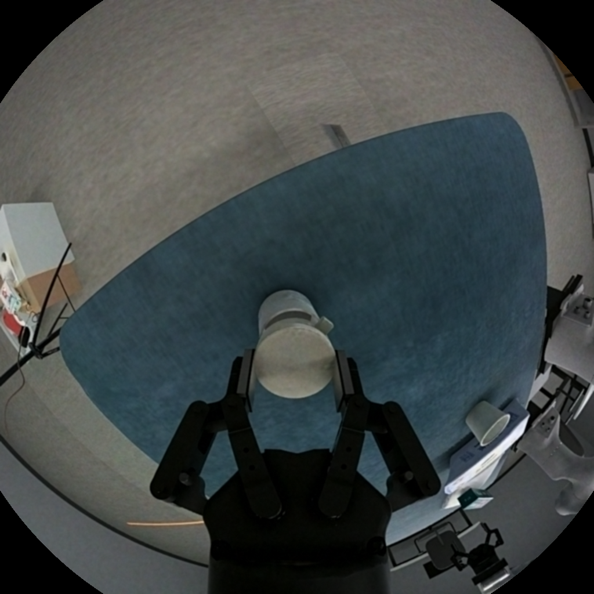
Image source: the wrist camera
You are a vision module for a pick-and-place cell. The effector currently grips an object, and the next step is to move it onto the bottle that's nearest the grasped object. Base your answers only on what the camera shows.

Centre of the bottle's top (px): x=292, y=339
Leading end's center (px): x=294, y=352
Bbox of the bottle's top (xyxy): [259, 308, 325, 367]
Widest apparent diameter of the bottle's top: 67 px
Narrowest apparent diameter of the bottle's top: 58 px
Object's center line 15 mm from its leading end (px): x=294, y=363
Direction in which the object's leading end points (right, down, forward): [-0.03, -0.25, 0.97]
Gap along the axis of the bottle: 6.0 mm
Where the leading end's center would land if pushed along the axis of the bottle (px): x=293, y=348
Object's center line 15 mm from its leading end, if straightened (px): x=297, y=363
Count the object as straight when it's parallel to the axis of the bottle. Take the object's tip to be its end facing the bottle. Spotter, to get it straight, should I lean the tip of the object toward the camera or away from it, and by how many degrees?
Toward the camera, 4.8°
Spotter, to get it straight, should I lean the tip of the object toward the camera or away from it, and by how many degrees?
Toward the camera, 4.8°
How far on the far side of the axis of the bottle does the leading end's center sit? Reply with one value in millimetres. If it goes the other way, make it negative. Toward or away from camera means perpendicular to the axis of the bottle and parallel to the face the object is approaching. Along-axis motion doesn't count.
7.3
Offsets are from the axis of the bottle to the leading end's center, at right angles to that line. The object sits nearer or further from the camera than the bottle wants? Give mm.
Further, 7.3 mm.
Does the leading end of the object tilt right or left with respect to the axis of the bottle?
Right
